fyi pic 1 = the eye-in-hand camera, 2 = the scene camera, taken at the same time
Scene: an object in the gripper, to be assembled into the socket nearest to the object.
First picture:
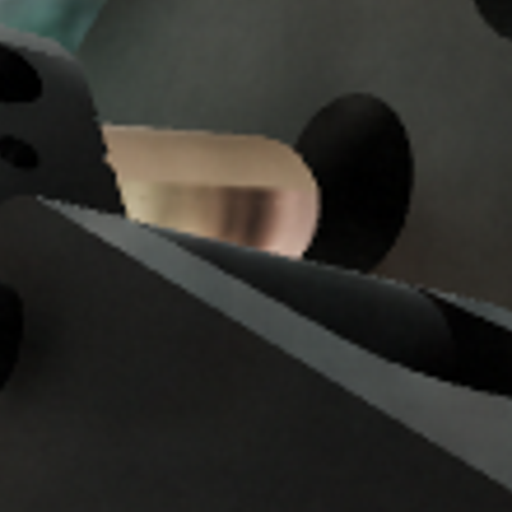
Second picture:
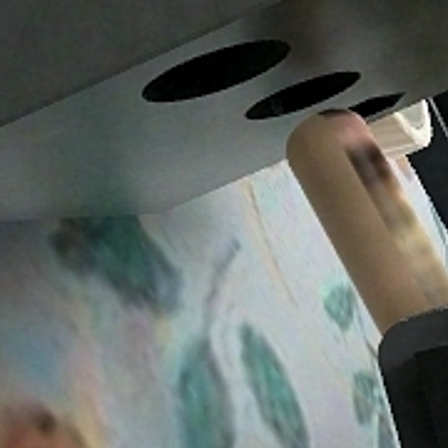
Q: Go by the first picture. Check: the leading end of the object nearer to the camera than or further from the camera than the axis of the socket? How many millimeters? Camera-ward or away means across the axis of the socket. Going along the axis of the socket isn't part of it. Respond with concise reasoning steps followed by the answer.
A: The first picture: leading end at (289, 209), socket at (343, 188)
The second picture: leading end at (313, 118), socket at (303, 96)
Let g be the gap along the axis, d the offset away from the first picture's camera, and s the offset downward in the first picture
s ≈ 2.7 mm
In the first picture it looks 4.4 mm out along the axis: 0.77 g + 0.64 d - 0.01 s = 4.4
In the second picture it looks 3.6 mm out along the axis: 0.98 g + 0.18 d + 0.12 s = 3.6
Solving: g = 2.7 mm, d = 3.7 mm
So: further, 3.7 mm

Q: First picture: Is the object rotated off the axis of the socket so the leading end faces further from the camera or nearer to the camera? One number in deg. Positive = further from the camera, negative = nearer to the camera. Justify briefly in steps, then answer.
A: If it were straight, the object would be seen about 52° from end-on
It's seen about 46° from end-on
Its tail end leans 52 - 46 = 6° nearer to the camera, so its leading end points further from the camera
So: 6

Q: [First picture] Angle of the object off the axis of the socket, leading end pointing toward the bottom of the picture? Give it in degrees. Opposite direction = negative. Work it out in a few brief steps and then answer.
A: Leading end at (289, 209)
10 mm back along its center line: (206, 205)
If it were straight, that would be at (199, 194)
The difference has a component of 9.3 px toward the bottom of the picture
At about 11.35 px/mm, that's 9.3 / 11.35 = 0.8 mm
Its tail end leans asin(0.8 / 10) = 5° that way, so its leading end points toward the top of the picture
So: -5
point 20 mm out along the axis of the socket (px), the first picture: (159, 156)
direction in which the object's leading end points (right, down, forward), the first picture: [0.85, 0.03, 0.53]
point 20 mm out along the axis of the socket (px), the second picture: (353, 226)
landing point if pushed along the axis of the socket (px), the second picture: (307, 101)
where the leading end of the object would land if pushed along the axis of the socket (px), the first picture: (313, 213)

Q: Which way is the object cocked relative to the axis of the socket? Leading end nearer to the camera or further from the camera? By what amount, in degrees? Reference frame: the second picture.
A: further, 3 degrees

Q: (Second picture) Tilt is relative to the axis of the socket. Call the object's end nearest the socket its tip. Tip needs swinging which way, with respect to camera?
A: Toward the camera.
